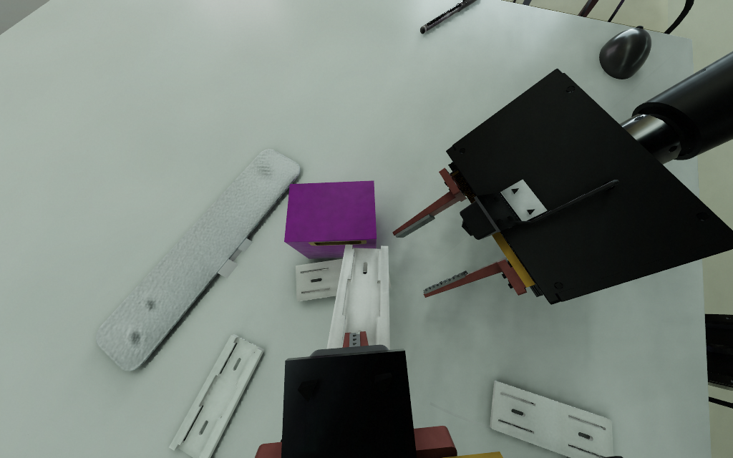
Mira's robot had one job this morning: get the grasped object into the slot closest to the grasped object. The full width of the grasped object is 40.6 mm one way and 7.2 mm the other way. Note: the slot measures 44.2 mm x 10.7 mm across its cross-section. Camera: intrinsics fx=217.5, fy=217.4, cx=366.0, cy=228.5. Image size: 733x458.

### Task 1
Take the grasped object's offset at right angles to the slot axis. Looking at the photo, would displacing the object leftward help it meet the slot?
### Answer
Yes

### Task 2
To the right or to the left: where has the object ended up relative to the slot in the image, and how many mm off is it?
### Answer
To the right, 27.3 mm

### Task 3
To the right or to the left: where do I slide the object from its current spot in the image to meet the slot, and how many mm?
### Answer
To the left, 27.3 mm

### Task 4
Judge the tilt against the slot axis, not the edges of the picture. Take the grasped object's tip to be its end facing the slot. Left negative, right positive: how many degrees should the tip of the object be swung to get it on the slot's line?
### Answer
-7°

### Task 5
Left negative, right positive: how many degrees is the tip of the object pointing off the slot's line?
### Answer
7°

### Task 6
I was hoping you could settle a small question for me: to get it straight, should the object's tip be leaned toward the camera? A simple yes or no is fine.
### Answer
Yes

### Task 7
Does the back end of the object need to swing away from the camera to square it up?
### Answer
Yes
